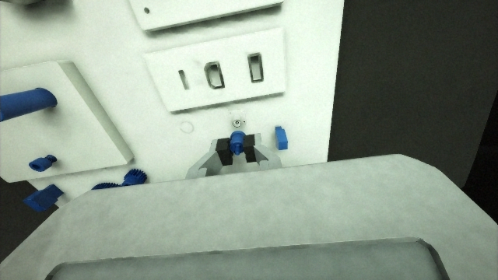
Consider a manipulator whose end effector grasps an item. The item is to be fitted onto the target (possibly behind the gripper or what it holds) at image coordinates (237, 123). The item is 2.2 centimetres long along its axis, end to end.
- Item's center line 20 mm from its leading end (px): [237, 151]
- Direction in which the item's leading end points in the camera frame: [-0.01, -0.62, 0.78]
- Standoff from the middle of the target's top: 16 mm
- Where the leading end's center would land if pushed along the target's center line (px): [238, 129]
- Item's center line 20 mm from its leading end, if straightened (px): [237, 149]
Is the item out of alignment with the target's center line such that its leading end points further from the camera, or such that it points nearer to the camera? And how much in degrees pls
Nearer, 8°
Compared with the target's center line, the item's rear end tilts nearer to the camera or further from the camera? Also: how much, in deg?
Further, 8°
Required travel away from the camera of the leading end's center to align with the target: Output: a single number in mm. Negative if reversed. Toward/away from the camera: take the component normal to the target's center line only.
-6
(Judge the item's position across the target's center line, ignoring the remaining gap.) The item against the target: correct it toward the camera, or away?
toward the camera
